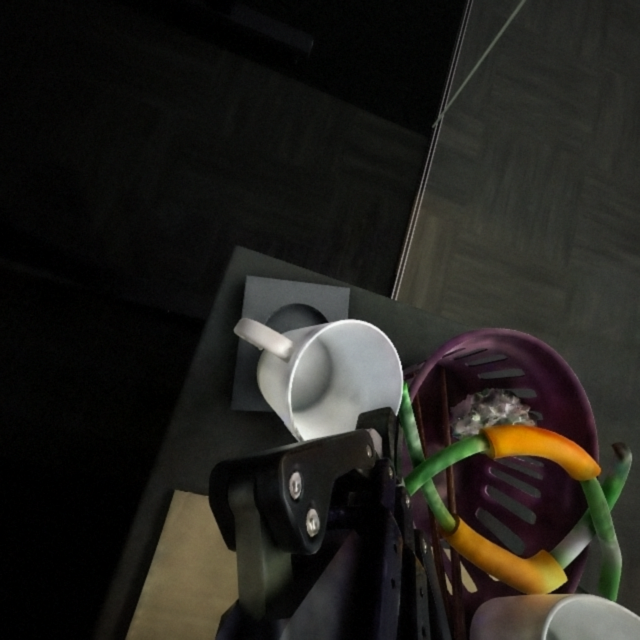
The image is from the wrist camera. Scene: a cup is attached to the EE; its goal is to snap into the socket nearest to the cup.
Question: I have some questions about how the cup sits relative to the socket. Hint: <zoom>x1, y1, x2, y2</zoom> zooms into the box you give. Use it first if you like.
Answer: <zoom>210, 270, 450, 510</zoom>
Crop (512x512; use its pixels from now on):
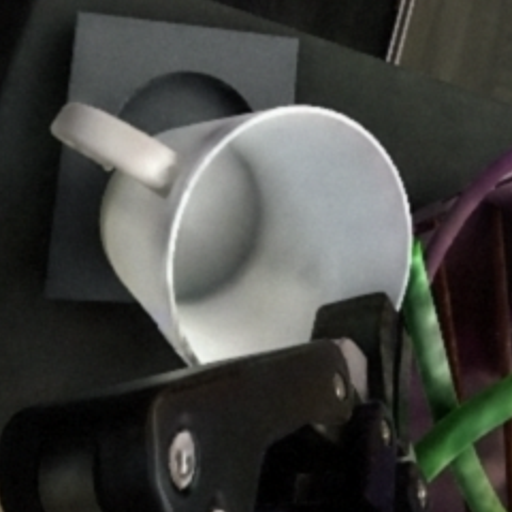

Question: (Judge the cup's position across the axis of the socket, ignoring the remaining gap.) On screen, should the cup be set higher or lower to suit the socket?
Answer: higher

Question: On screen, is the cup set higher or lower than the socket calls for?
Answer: lower

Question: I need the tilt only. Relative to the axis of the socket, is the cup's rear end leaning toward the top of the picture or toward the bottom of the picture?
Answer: Down

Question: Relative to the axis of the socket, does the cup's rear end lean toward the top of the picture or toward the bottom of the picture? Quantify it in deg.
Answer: 2 deg down

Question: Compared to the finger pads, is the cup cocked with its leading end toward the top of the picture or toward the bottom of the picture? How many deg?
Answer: 1 deg up

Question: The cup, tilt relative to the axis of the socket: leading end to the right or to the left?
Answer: Left

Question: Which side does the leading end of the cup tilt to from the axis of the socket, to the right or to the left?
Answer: Left

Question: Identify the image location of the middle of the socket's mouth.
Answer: (185, 148)

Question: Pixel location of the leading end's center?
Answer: (182, 213)

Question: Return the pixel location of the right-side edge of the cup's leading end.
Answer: (255, 208)

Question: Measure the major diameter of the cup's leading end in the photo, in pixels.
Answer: 172

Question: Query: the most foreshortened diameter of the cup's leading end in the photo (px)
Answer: 151

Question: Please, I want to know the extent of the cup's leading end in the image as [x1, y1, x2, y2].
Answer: [99, 129, 254, 298]

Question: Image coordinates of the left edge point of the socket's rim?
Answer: (104, 148)

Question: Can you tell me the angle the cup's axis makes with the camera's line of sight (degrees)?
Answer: 23

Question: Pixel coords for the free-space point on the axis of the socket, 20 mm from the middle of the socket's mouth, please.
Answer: (189, 147)

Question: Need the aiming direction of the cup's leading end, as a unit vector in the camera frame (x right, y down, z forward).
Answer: [-0.46, 0.05, 0.89]

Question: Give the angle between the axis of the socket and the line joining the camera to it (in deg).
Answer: 4

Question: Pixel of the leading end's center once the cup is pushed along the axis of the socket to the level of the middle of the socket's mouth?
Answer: (178, 208)
